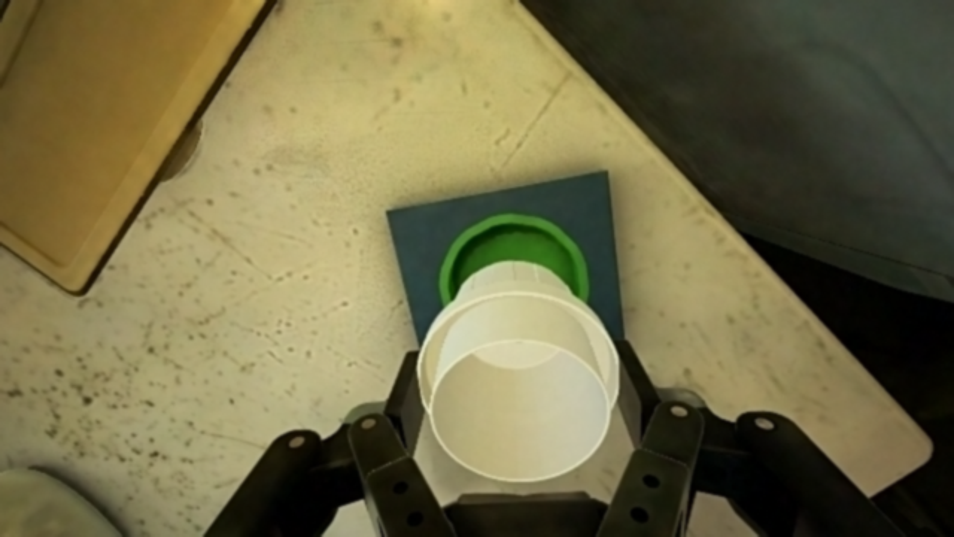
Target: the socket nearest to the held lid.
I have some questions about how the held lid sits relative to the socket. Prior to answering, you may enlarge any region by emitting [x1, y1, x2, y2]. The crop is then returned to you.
[390, 160, 680, 450]
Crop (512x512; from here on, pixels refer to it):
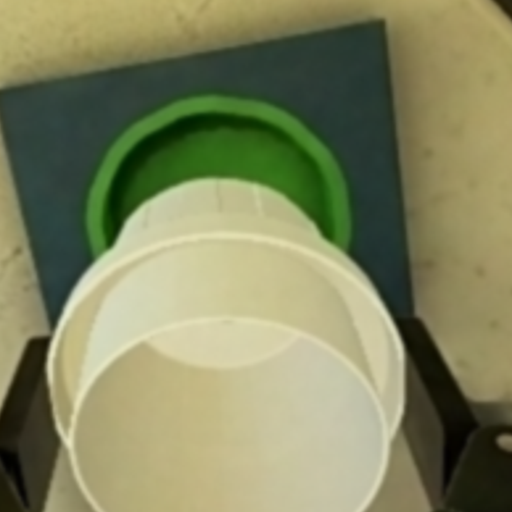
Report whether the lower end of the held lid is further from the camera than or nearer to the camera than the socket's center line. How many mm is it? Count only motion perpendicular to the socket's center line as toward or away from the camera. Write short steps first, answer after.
Leading end at [217, 277], socket at [217, 226]
Gap along the axis ≈ 4.9 mm
Pushed straight in, it lands at [217, 270]
Its miss has a component of 44.3 px further from the camera
Scale that way ≈ 3.49 px/mm
Offset = 44.3 / 3.49 = 12.7 mm
Answer: 12.7 mm further
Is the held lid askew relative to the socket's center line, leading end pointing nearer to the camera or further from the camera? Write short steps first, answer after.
If it were straight, the held lid would be seen about 23° from end-on
It's seen about 29° from end-on
Its back end leans 29 - 23 = 6° further from the camera, so its leading end points nearer to the camera
Answer: Nearer
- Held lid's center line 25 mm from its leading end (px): [220, 330]
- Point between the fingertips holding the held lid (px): [220, 343]
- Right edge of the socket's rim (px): [335, 222]
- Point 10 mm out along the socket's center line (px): [217, 239]
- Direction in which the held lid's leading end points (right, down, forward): [0.06, -0.38, 0.92]
